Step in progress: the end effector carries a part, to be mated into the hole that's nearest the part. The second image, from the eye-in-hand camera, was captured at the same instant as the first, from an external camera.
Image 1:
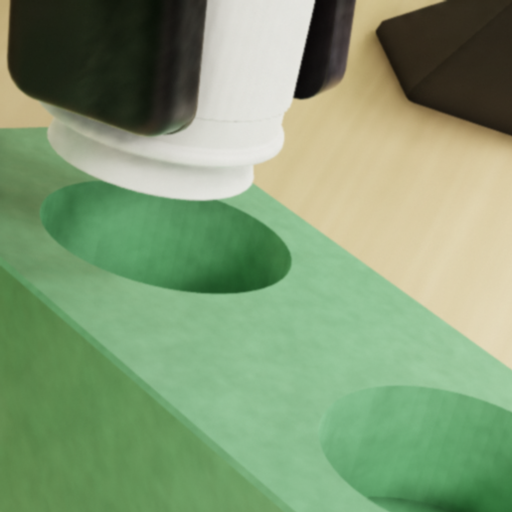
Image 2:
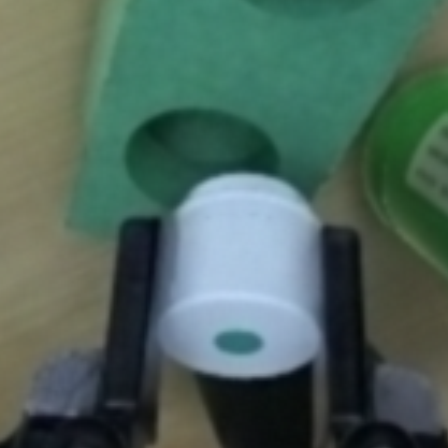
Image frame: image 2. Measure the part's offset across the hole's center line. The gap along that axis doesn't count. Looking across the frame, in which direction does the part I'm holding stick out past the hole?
To the right.

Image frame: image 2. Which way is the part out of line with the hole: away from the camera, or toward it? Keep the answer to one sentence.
It is out of line toward the camera.
